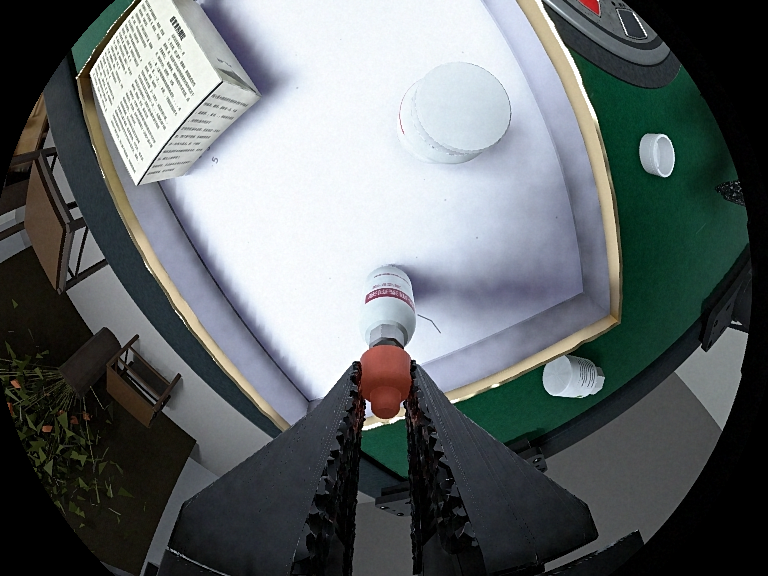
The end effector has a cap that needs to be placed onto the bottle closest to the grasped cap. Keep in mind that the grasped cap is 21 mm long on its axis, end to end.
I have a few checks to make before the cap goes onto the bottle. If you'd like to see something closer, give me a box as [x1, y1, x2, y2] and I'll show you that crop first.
[310, 320, 450, 460]
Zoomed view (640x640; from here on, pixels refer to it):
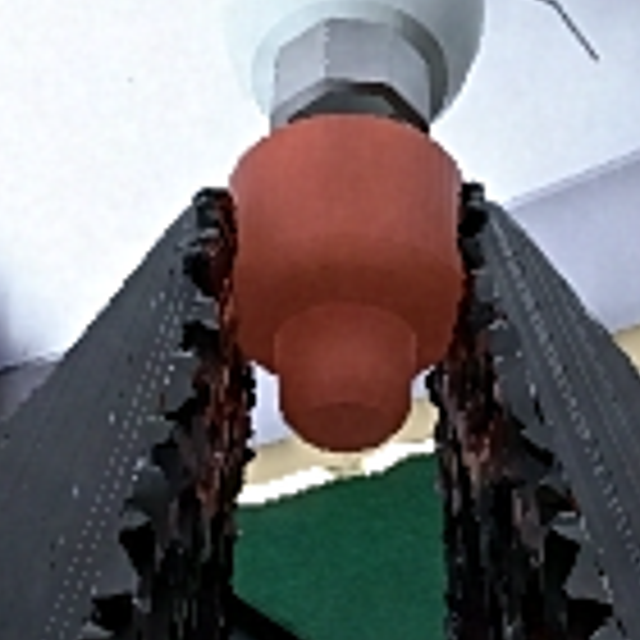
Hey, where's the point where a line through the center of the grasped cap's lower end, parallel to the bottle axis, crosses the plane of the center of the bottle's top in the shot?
(346, 126)
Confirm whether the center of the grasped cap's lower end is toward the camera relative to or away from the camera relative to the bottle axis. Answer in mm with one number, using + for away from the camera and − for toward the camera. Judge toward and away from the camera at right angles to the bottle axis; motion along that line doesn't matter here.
-2.0
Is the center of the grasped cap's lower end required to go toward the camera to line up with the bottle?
No
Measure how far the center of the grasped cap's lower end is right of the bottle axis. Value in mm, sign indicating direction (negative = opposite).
-0.1
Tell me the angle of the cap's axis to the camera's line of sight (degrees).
48°
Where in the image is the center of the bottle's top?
(348, 145)
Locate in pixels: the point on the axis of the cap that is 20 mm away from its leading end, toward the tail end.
(345, 415)
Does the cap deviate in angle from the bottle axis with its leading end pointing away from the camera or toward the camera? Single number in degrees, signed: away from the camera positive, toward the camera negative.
-6
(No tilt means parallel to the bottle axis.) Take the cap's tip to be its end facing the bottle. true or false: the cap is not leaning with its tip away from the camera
true
